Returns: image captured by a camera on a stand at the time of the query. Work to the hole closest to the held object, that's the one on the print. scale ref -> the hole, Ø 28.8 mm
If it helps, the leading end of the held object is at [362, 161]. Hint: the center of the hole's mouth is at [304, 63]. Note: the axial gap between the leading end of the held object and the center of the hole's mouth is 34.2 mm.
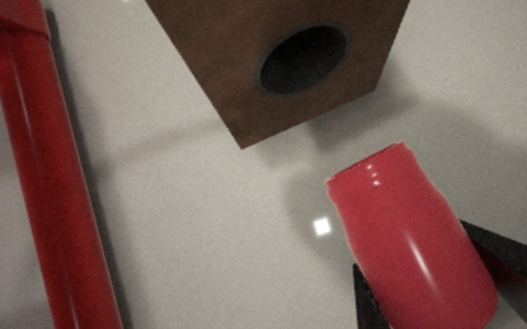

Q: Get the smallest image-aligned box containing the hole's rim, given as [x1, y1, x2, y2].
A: [259, 25, 346, 94]
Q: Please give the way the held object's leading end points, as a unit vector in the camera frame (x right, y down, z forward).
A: [-0.46, -0.87, 0.15]
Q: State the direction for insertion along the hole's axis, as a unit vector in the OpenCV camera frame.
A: [-0.44, -0.82, 0.37]
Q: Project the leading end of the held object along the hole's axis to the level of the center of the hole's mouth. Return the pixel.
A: [306, 66]
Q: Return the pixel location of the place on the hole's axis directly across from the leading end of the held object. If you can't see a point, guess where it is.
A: [361, 160]
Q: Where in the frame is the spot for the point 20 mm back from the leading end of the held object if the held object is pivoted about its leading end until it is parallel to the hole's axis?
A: [404, 232]
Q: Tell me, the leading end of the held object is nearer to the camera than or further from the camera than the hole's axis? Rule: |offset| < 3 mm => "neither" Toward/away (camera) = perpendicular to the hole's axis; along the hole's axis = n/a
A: neither
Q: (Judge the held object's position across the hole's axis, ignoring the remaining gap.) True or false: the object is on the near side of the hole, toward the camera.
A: False
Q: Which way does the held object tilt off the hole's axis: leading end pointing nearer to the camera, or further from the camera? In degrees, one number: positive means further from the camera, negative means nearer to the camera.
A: -13
